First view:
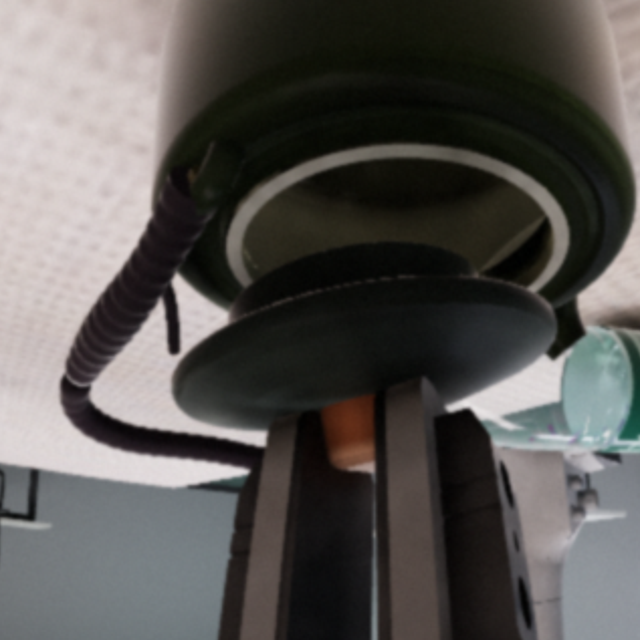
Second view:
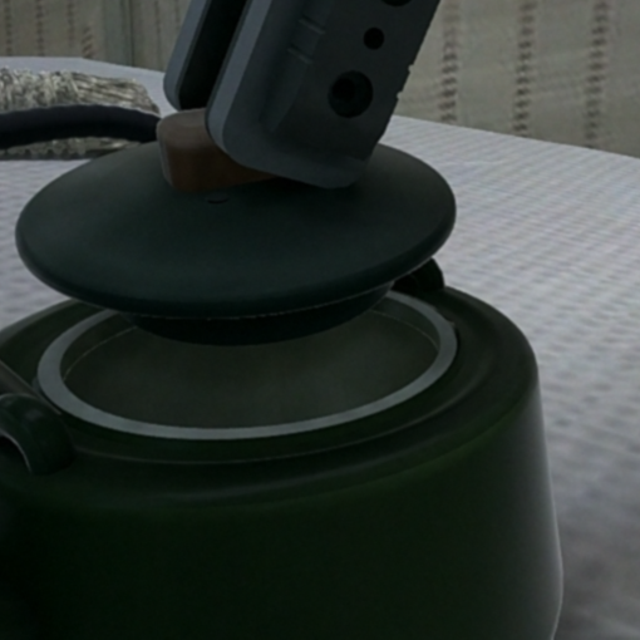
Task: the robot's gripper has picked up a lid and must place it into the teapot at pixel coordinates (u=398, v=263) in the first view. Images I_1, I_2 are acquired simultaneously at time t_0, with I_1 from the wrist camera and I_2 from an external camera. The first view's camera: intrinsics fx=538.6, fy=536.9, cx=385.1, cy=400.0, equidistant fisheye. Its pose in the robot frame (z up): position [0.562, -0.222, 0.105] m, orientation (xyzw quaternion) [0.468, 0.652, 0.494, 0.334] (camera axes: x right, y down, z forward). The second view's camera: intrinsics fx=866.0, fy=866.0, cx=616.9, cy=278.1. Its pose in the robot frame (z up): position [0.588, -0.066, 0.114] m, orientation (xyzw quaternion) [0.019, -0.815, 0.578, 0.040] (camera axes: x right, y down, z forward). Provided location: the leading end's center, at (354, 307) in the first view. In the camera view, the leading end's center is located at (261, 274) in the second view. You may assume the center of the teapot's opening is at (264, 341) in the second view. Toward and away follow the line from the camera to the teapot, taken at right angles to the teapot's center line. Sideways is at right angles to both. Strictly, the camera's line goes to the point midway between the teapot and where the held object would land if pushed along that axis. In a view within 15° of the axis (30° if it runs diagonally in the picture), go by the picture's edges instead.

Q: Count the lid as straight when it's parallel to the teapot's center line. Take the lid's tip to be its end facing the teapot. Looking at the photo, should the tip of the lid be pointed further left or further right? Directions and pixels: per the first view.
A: It should be pointed further right.

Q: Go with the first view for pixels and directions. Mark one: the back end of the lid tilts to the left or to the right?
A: right

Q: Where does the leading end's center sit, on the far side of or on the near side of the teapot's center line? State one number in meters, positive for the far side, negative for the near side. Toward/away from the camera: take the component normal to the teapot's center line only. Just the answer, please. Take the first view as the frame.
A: 0.0000

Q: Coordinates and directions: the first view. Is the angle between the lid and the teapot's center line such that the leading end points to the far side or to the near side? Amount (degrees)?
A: near side, 3°

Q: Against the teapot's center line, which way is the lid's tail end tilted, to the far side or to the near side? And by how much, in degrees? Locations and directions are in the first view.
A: far side, 3°

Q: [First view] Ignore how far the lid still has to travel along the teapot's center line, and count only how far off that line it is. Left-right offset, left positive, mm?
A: 7.7 mm

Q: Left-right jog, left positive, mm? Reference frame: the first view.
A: -7.7 mm
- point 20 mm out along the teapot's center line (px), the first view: (403, 371)
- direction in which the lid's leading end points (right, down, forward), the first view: [-0.19, -0.95, 0.23]
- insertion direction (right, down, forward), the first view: [-0.03, -0.96, 0.29]
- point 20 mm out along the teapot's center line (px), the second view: (257, 217)
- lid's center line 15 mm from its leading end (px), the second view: (251, 188)
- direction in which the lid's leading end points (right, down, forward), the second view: [-0.09, 0.87, 0.48]
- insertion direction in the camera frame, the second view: [-0.09, 0.94, 0.33]
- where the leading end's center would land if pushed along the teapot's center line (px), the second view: (264, 322)
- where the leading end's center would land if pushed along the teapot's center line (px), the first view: (354, 264)
